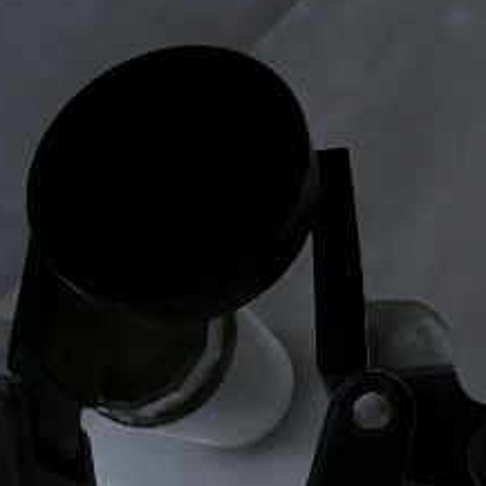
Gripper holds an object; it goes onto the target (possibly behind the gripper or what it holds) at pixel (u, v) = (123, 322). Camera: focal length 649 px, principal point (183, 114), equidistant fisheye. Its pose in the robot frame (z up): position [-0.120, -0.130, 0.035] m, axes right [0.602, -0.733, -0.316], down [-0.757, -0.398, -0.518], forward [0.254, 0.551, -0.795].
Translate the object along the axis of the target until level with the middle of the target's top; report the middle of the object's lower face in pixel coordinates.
(234, 263)

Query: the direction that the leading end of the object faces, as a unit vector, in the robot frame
[-0.07, -0.05, -1.00]

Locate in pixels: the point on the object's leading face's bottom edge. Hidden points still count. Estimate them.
(177, 328)

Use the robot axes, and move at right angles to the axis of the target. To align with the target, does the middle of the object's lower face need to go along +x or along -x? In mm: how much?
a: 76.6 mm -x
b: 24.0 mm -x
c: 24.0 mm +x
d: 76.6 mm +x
b

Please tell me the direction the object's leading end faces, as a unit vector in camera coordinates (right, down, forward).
[0.31, 0.59, 0.75]

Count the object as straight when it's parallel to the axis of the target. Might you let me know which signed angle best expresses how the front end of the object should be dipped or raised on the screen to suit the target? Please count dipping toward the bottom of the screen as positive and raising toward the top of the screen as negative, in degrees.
-4.8°

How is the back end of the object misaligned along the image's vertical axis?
Tilted up

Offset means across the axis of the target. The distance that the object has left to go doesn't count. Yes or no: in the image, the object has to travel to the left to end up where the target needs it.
Yes

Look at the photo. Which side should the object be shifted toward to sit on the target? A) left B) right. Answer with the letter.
A

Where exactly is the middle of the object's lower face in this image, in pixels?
(181, 195)

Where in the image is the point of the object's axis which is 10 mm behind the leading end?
(161, 162)

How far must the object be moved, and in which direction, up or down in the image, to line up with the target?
10.7 mm down

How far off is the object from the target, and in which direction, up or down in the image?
10.7 mm up

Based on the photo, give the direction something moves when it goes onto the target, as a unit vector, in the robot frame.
[0.00, 0.00, -1.00]

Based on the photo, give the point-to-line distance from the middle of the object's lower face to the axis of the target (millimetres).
26.9

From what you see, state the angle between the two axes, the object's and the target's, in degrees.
4.8
